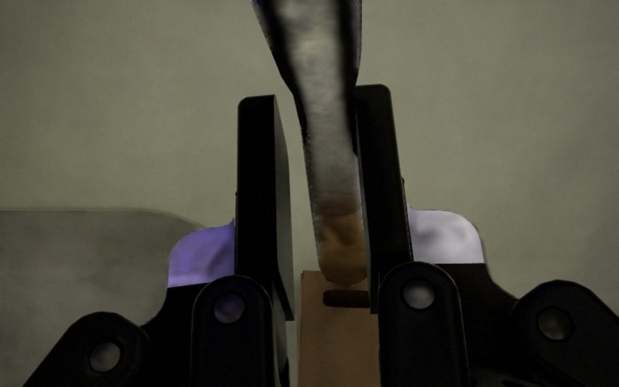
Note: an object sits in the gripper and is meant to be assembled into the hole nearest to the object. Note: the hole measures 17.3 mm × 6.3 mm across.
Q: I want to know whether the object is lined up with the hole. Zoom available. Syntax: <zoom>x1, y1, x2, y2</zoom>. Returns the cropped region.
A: <zoom>250, 120, 460, 330</zoom>
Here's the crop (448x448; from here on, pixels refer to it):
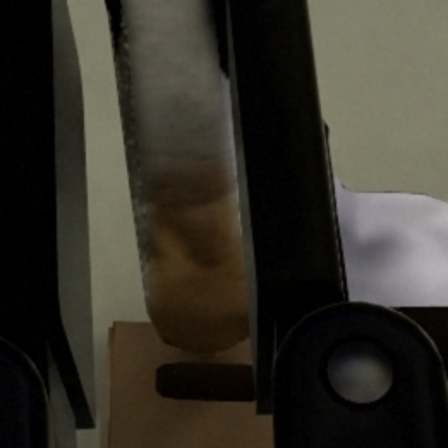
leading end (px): (209, 343)
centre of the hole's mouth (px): (214, 382)
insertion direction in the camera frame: [-0.02, 0.61, 0.79]
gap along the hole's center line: 3.5 mm
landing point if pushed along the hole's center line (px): (208, 355)
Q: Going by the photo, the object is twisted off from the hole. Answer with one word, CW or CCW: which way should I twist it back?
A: CW
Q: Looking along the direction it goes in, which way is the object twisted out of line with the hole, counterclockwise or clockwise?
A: It's twisted 5° counterclockwise out of line.
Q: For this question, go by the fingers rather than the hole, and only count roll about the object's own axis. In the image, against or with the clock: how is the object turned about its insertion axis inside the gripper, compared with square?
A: against the clock
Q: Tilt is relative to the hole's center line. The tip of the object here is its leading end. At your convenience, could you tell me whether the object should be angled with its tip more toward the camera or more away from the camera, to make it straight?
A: Toward
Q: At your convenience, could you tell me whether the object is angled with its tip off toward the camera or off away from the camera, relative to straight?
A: Away
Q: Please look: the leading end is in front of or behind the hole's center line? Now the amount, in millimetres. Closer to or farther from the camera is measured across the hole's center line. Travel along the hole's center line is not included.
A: 4.3 mm behind
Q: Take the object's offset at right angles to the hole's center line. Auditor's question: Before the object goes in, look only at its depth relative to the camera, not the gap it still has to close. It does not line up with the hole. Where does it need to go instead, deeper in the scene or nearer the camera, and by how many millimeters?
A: Nearer the camera, 4.3 mm
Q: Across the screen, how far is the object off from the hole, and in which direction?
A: 1.4 mm to the left
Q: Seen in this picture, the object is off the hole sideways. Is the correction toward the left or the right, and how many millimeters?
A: Toward the right, 1.4 mm
